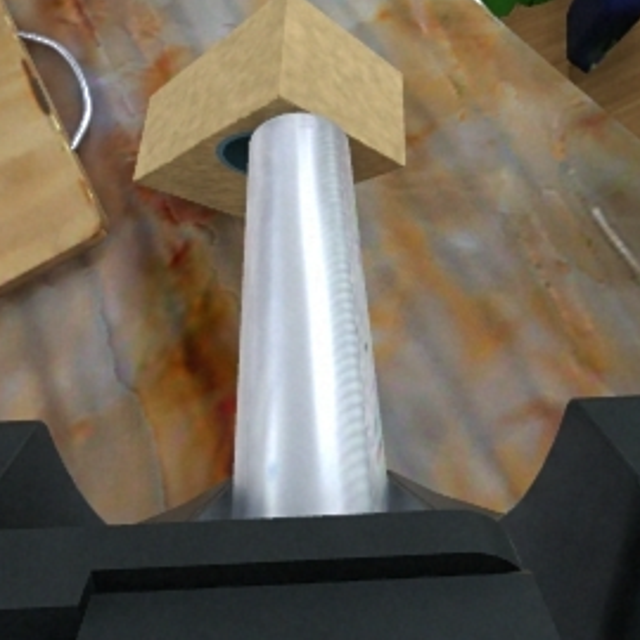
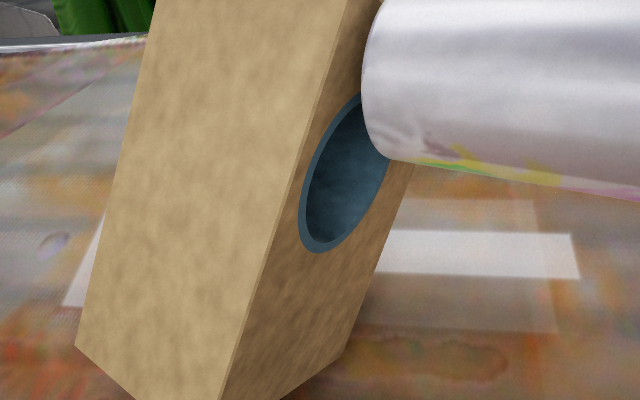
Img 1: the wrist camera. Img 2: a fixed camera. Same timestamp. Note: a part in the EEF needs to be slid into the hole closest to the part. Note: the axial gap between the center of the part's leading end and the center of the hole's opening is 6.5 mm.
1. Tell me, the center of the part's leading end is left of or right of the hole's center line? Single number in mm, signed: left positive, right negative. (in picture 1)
-13.2
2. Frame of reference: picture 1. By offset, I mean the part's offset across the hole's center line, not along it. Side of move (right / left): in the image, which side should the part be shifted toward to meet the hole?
Left
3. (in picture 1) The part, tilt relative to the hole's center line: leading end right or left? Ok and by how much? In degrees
Left, 3.7°
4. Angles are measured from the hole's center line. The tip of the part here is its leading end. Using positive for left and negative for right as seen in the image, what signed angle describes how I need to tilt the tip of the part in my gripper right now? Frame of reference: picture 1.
-3.7°
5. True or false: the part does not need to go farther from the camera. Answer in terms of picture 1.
False
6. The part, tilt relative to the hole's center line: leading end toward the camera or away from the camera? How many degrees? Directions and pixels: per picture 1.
Away, 12.3°
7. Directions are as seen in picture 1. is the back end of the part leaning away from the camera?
no
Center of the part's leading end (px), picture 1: [299, 146]
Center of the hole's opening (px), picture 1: [268, 157]
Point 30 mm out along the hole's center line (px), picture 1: [262, 217]
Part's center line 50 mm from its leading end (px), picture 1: [302, 252]
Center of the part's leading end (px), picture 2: [402, 75]
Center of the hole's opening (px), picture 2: [352, 172]
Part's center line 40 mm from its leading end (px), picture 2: [584, 86]
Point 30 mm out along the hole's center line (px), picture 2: [455, 217]
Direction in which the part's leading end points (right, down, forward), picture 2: [-0.81, -0.20, 0.55]
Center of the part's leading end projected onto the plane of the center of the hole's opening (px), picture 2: [379, 67]
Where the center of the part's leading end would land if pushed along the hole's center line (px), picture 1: [299, 132]
